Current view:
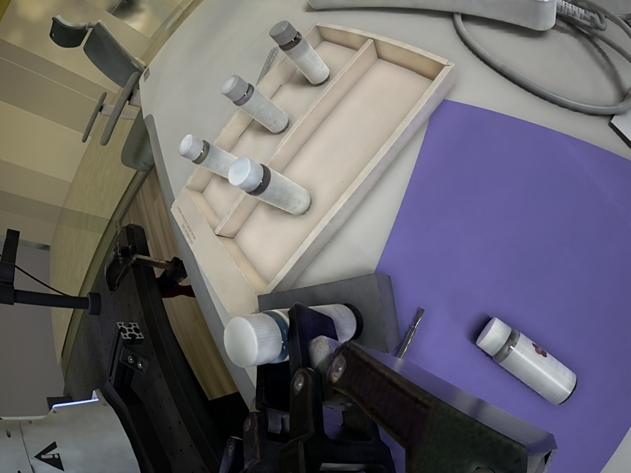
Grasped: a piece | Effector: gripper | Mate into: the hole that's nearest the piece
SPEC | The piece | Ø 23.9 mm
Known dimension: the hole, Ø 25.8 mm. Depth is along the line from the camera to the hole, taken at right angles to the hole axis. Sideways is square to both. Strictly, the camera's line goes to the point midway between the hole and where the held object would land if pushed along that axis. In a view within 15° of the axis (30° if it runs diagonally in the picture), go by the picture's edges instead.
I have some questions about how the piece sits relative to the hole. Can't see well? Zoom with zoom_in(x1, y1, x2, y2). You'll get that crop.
zoom_in(230, 230, 400, 400)
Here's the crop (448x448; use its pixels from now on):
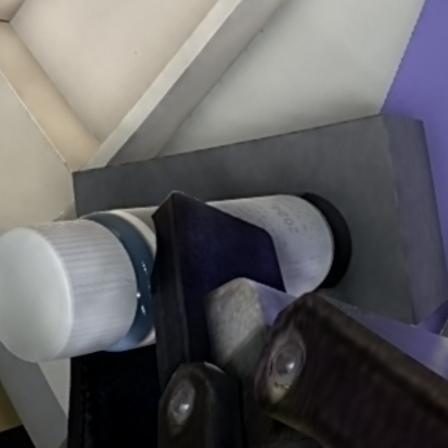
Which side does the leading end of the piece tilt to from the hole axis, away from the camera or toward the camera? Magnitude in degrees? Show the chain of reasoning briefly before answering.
If it were straight, the piece would be seen about 25° from end-on
It's seen about 31° from end-on
Its back end leans 31 - 25 = 6° away from the camera, so its leading end points toward the camera
Final answer: toward, 6°
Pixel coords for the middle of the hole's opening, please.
(299, 245)
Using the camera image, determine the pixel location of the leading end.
(291, 245)
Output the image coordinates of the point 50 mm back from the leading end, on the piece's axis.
(146, 275)
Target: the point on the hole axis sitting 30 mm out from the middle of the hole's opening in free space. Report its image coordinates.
(240, 260)
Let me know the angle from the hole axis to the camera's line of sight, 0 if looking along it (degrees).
24°
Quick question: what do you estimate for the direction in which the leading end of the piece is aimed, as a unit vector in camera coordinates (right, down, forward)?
[0.57, 0.15, 0.80]
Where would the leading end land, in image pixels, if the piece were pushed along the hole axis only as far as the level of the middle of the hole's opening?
(299, 243)
